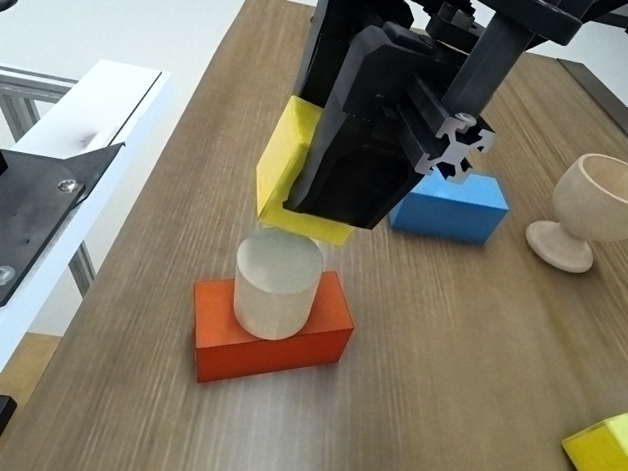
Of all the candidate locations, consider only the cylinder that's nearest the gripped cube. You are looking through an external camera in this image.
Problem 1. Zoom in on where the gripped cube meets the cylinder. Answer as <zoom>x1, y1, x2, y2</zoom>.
<zoom>150, 110, 370, 330</zoom>
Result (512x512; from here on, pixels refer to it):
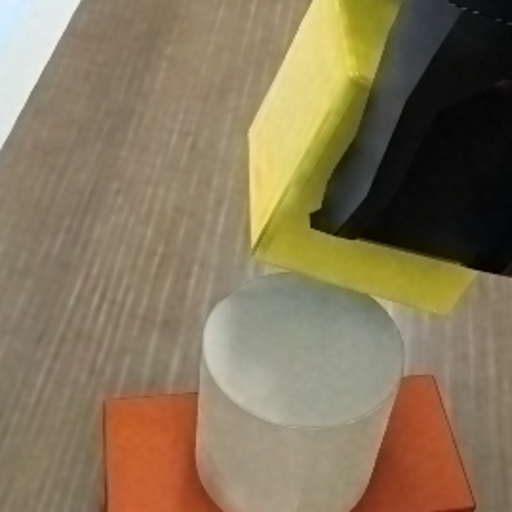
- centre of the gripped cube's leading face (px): (342, 222)
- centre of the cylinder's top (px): (305, 343)
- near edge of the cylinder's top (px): (288, 426)
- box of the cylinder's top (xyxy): [202, 270, 404, 427]
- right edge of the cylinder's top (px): (405, 362)
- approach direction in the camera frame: [-0.18, 0.67, 0.72]
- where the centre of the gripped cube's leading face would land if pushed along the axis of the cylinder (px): (329, 289)
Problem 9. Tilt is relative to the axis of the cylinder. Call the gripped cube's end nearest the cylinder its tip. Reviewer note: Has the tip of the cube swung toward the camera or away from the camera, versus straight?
The tip has swung 8° toward the camera.
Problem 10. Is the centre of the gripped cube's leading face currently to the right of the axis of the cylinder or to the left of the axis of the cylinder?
right
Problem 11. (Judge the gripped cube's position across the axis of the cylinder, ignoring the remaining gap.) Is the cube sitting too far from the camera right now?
Yes
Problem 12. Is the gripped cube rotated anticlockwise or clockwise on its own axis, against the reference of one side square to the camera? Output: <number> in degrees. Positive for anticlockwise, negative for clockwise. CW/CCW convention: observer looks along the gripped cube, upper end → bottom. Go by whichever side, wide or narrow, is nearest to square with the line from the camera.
24
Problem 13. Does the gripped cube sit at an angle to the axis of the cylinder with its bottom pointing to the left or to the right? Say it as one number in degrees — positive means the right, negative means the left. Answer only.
-17
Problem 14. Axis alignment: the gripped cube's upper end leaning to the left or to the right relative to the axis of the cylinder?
right
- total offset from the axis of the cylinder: 11.6 mm
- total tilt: 18°
